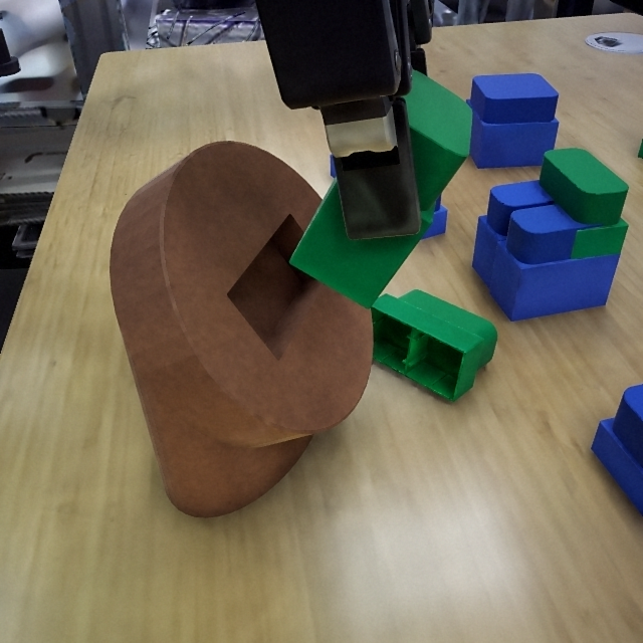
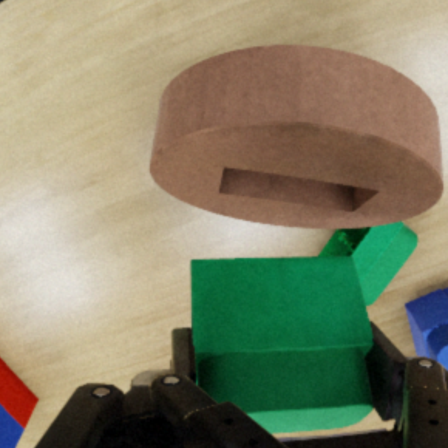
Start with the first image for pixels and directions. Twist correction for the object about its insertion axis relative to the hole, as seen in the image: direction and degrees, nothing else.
clockwise 2.1°
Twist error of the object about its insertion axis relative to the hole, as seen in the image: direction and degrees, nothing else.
counterclockwise 2.1°
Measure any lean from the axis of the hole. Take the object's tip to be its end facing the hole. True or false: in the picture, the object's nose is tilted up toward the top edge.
False
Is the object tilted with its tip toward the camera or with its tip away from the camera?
It's tilted 2.1° with its tip away from the camera.
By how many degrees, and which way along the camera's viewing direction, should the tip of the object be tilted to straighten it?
2.1° toward the camera
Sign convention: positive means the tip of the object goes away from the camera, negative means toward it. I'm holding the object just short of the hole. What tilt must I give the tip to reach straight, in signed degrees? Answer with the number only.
-2.1
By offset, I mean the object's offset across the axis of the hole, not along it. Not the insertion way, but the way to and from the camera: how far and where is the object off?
11 mm too close to the camera
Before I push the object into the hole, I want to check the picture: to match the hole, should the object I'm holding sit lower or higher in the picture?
lower
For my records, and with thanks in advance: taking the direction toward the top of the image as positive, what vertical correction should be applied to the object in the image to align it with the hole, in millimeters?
-3 mm
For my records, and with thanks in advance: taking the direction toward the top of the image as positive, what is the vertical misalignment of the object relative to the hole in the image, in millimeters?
+3 mm
